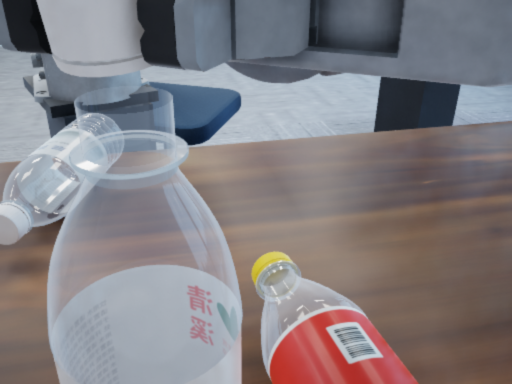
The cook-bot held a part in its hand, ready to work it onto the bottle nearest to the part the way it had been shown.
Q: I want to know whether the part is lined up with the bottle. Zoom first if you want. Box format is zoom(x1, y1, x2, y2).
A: zoom(0, 0, 300, 300)
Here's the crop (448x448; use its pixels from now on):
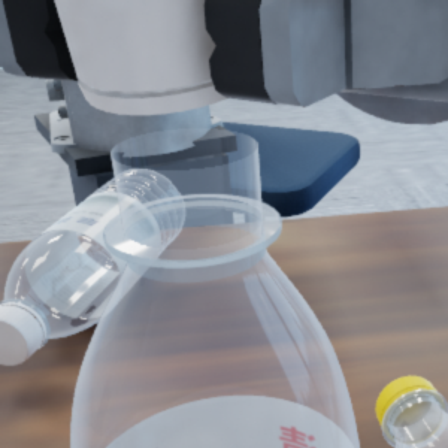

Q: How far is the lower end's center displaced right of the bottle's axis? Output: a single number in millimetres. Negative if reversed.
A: -1

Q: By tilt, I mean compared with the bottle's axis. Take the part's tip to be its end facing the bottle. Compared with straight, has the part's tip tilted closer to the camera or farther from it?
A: Farther from the camera.

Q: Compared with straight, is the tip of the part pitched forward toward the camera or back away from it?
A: The tip is pitched back away from the camera.

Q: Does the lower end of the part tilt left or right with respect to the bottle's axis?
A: right

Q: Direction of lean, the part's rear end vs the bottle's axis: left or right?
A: left

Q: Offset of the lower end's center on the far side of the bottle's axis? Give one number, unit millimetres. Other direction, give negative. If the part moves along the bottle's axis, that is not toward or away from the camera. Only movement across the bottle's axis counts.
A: 0
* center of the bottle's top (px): (194, 221)
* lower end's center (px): (175, 79)
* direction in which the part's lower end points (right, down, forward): [0.07, 0.80, 0.60]
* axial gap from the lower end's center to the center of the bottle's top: 27 mm
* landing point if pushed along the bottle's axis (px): (192, 220)
